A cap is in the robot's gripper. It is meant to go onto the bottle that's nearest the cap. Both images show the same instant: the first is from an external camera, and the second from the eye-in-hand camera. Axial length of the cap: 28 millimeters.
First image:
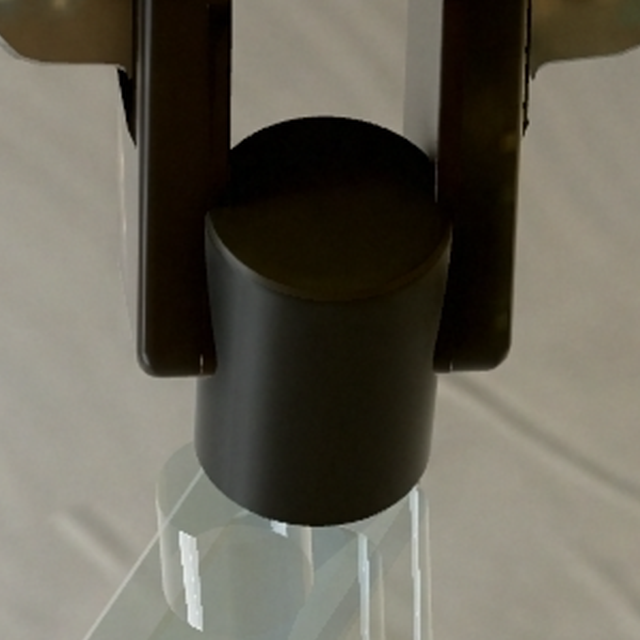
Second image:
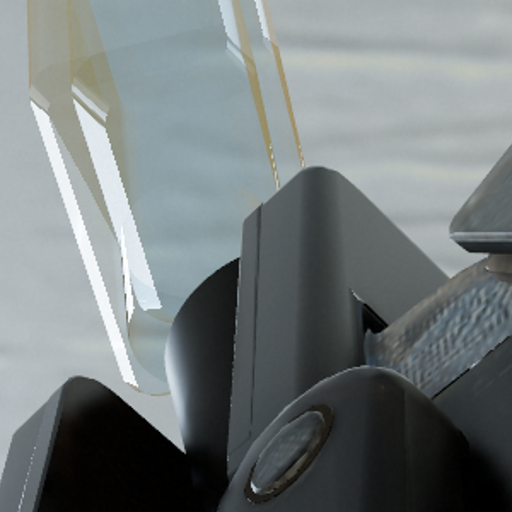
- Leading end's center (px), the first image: [312, 435]
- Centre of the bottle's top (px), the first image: [231, 487]
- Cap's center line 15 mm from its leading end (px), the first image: [321, 310]
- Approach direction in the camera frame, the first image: [0.10, 0.68, 0.73]
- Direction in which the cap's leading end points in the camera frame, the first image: [0.02, 0.65, 0.76]
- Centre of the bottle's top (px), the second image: [208, 329]
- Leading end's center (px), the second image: [293, 345]
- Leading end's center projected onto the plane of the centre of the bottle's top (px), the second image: [282, 287]
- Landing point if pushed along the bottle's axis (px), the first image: [315, 491]
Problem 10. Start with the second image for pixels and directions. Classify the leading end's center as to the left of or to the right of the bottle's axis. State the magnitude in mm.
6 mm right
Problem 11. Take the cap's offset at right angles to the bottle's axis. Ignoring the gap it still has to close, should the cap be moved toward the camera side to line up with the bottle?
No
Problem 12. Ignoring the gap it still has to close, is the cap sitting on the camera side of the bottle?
Yes
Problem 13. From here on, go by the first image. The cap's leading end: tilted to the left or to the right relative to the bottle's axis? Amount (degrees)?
5° left
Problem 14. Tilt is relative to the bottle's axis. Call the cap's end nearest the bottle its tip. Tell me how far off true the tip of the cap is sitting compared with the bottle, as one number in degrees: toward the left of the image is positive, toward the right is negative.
5°
